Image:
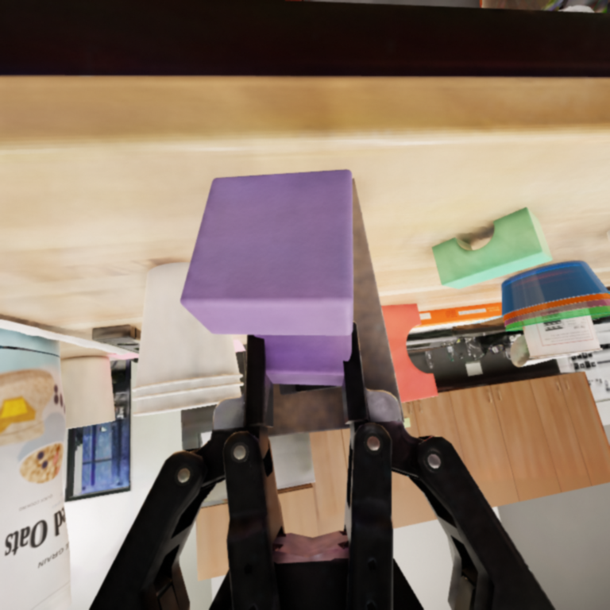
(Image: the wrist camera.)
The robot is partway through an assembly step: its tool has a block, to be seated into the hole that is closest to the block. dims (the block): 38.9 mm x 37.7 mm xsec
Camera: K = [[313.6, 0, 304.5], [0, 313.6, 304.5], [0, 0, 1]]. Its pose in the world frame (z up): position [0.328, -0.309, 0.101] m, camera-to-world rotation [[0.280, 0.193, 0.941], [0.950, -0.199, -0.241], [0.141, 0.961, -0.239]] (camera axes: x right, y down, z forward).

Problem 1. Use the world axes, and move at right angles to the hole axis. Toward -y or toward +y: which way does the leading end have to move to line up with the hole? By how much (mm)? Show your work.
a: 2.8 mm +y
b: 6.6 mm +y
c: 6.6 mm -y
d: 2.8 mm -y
Move to the right ≈ -2.6 mm, along [0.00, 0.99, 0.15]
Move toward the bottom of the picture ≈ 1.8 mm, along [0.00, -0.15, 0.99]
y: -2.6 × 0.99 + 1.8 × -0.15 = -2.8 mm
=> d
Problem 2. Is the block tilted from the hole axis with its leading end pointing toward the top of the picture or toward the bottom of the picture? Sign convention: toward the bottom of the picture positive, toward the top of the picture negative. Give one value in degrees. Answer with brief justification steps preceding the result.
Leading end at (308, 341)
50 mm back along its center line: (289, 284)
If it were straight, that would be at (263, 327)
The difference has a component of 43.4 px toward the top of the picture
At about 3.26 px/mm, that's 43.4 / 3.26 = 13.3 mm
Its back end leans asin(13.3 / 50) = 15° that way, so its leading end points toward the bottom of the picture
=> 15
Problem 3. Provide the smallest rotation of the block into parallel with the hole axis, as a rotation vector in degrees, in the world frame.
[0, 14, 11]
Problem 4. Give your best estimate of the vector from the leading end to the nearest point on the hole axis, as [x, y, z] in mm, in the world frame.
[0.0, -2.8, 1.4]
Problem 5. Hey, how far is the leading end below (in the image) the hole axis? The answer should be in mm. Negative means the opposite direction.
-1.8
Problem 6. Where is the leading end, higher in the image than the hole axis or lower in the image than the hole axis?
Higher
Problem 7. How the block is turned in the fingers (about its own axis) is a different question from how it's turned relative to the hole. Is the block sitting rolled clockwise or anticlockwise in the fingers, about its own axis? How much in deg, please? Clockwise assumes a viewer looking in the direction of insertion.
6 deg clockwise
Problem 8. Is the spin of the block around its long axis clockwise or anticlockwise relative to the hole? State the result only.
Clockwise
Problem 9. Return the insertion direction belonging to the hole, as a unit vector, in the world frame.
[1.00, 0.00, 0.00]
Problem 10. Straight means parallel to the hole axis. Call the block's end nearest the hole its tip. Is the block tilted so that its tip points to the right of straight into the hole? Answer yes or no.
no
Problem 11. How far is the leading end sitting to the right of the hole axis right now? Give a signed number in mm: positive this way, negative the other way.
2.6
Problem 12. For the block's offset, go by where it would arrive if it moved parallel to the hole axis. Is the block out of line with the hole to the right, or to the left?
right
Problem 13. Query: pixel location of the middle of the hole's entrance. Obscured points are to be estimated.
(312, 348)
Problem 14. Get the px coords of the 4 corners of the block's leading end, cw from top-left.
(272, 303), (351, 302), (351, 387), (262, 384)
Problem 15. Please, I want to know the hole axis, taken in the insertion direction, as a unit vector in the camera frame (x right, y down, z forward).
[0.28, 0.19, 0.94]
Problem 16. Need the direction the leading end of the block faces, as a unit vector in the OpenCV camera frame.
[0.13, 0.45, 0.88]
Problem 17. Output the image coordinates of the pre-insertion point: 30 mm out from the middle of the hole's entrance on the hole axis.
(293, 343)
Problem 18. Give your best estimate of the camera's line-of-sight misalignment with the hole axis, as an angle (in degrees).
15
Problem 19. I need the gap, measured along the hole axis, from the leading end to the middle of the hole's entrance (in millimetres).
15.8
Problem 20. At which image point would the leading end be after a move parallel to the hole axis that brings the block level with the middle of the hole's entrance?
(317, 344)
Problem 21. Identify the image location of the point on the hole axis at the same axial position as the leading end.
(303, 345)
